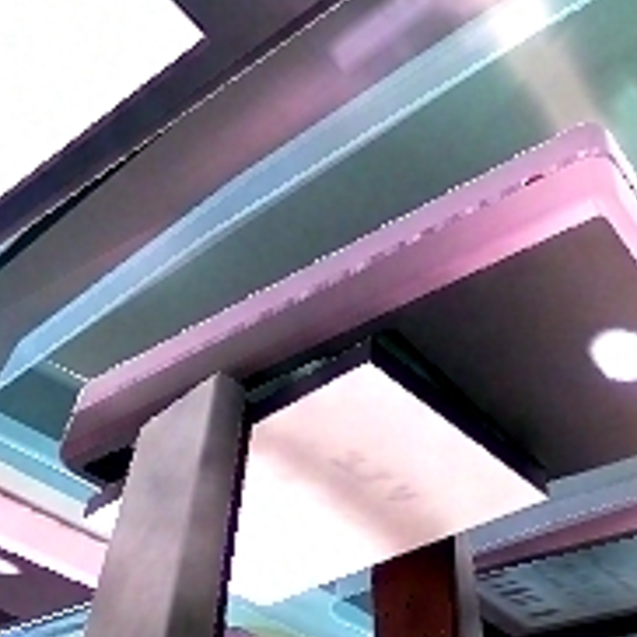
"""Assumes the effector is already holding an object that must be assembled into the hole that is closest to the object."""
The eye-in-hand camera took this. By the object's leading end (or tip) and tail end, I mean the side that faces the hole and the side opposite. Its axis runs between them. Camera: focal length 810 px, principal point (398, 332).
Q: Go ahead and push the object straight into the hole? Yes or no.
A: No. Twist the object 5 degrees clockwise, as seen from its tail end. Then slide it straight in.
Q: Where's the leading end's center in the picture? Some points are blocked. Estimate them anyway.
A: (308, 485)
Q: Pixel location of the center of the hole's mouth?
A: (308, 469)
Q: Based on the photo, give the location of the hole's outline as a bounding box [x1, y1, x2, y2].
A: [75, 323, 552, 564]
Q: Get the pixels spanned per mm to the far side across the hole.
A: 3.1
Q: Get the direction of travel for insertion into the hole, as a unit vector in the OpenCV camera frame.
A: [0.06, -0.75, 0.66]
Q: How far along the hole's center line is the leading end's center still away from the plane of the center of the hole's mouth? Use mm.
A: 3 mm
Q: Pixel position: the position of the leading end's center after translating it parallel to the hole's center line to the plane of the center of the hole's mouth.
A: (310, 468)
